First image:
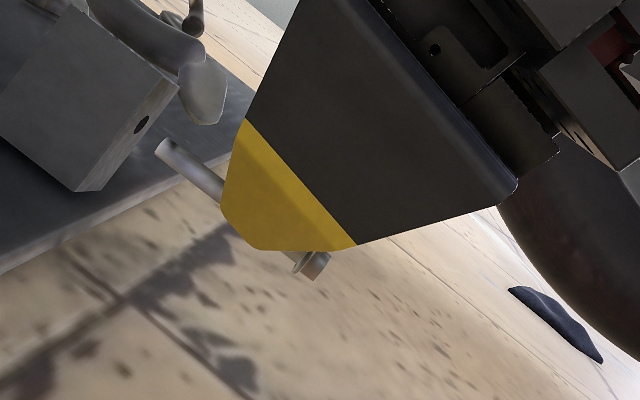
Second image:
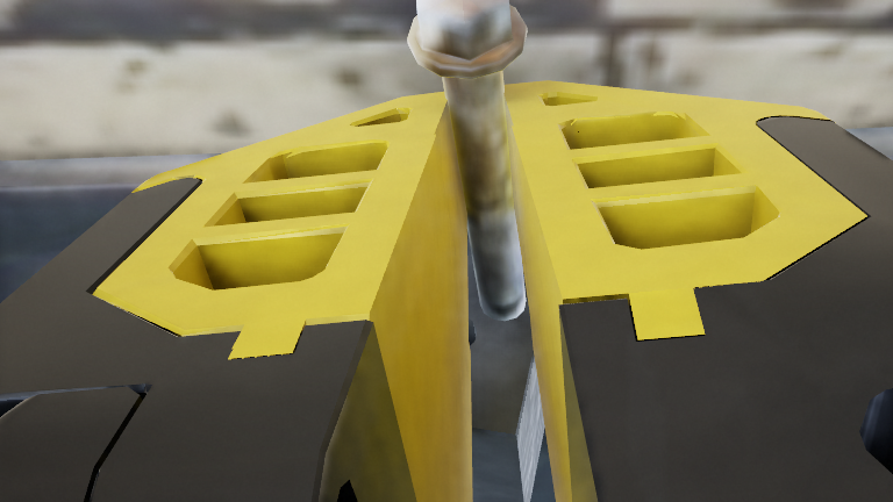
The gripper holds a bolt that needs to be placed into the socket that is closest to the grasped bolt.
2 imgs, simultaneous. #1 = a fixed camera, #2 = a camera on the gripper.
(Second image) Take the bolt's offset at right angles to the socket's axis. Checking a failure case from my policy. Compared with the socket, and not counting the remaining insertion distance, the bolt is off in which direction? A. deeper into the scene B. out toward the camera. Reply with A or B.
B

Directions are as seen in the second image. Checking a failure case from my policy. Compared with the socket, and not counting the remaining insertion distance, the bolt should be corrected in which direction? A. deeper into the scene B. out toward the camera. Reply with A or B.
A

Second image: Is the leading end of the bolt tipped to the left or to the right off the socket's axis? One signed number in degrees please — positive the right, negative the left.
1
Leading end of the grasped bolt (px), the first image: (161, 145)
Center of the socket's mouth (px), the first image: (141, 124)
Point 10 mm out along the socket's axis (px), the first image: (170, 147)
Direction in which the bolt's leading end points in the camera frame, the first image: [-0.79, -0.61, -0.04]
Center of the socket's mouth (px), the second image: (453, 332)
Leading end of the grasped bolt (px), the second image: (502, 302)
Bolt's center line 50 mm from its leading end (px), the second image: (464, 15)
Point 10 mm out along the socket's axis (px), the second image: (446, 293)
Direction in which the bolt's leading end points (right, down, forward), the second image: [0.12, 0.59, 0.80]
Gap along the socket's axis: 0.0094 m
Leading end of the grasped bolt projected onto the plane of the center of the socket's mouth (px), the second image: (506, 339)
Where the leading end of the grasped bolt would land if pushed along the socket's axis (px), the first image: (133, 123)
